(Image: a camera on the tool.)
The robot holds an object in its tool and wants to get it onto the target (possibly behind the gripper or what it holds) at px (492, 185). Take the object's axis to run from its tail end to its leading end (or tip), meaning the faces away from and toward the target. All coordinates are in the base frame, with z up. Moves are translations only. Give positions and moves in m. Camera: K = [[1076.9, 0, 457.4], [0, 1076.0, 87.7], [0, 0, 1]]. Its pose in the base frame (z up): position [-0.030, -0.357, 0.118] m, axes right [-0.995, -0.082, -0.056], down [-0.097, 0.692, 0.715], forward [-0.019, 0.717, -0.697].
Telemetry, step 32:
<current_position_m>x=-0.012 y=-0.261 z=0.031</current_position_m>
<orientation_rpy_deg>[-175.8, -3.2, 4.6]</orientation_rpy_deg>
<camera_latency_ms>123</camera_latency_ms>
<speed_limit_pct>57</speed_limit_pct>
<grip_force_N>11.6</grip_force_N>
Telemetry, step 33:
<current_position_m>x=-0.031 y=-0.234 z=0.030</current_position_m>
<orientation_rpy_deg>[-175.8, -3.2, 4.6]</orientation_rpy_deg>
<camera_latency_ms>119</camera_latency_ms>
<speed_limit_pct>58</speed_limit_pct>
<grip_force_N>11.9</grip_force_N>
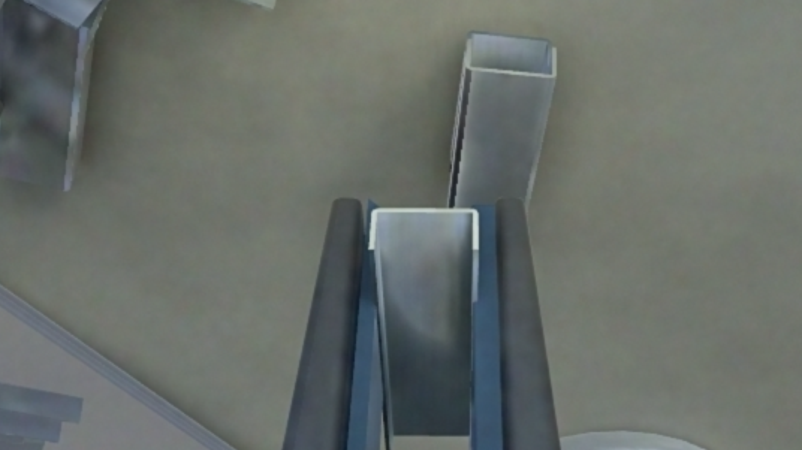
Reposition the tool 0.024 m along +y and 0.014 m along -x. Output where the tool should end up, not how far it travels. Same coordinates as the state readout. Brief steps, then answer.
Now at x=-0.031 y=-0.234 z=0.030
Move by x=-0.014 y=0.024 z=0.000
x: -0.031 - 0.014 = -0.045
y: -0.234 + 0.024 = -0.210
z: 0.030 + 0.000 = 0.030
Answer: x=-0.045 y=-0.210 z=0.030
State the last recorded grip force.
11.9 N
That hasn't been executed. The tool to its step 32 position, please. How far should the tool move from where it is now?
x=0.019 y=-0.027 z=0.001
